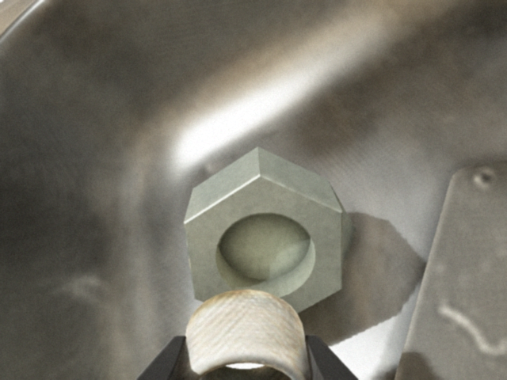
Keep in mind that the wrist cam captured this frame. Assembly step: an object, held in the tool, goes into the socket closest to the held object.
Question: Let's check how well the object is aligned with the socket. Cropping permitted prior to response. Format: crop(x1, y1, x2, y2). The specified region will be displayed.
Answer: crop(100, 120, 360, 380)
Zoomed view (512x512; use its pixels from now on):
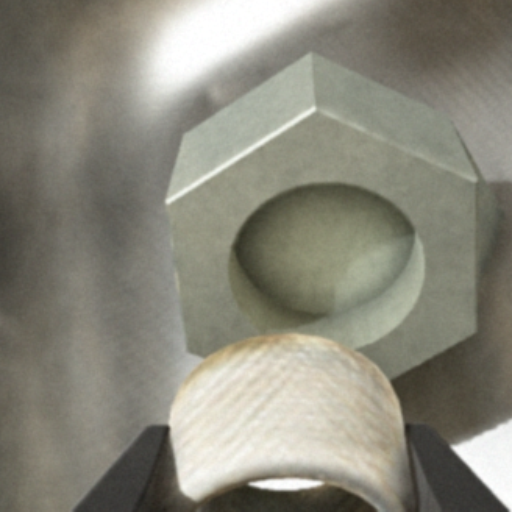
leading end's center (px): (286, 421)
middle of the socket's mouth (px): (326, 271)
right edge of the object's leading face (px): (401, 417)
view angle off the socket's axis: 31°
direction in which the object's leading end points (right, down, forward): [-0.02, -0.46, 0.89]
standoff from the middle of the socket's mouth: 35.8 mm
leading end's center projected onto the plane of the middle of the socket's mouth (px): (286, 275)
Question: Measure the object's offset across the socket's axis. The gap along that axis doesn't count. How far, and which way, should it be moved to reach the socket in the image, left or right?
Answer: 6.6 mm right
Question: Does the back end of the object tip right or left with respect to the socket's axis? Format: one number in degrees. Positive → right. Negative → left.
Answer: 0
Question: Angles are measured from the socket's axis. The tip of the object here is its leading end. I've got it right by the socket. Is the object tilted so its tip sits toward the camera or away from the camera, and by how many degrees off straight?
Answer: Tip toward the camera, 5°
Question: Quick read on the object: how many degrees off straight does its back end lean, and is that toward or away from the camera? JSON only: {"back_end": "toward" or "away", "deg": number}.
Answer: {"back_end": "away", "deg": 5}
